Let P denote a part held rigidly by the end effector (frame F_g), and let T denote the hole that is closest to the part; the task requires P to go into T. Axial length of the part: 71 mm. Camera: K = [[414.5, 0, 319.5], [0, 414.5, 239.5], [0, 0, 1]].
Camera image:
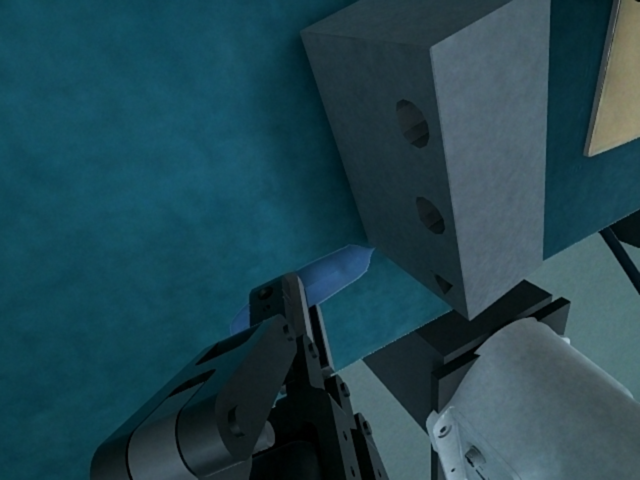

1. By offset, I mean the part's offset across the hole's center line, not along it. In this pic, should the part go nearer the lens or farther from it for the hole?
Nearer
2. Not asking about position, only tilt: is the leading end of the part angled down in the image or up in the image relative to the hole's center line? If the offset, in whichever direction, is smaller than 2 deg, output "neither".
Down
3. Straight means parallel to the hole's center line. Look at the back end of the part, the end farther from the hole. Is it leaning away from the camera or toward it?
Away
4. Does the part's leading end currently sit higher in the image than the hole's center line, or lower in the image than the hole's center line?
Higher
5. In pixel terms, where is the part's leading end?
(375, 247)
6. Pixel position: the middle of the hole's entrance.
(429, 216)
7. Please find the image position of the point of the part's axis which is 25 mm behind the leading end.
(324, 277)
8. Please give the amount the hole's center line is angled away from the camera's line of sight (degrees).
64
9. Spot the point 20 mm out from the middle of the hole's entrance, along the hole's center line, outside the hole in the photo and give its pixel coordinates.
(392, 241)
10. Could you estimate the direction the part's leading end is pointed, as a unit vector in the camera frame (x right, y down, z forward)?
[0.86, -0.50, 0.02]
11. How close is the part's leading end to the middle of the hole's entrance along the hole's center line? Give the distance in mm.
26 mm
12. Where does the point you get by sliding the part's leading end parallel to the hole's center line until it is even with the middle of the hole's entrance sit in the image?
(423, 215)
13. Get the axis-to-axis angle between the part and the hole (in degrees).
11
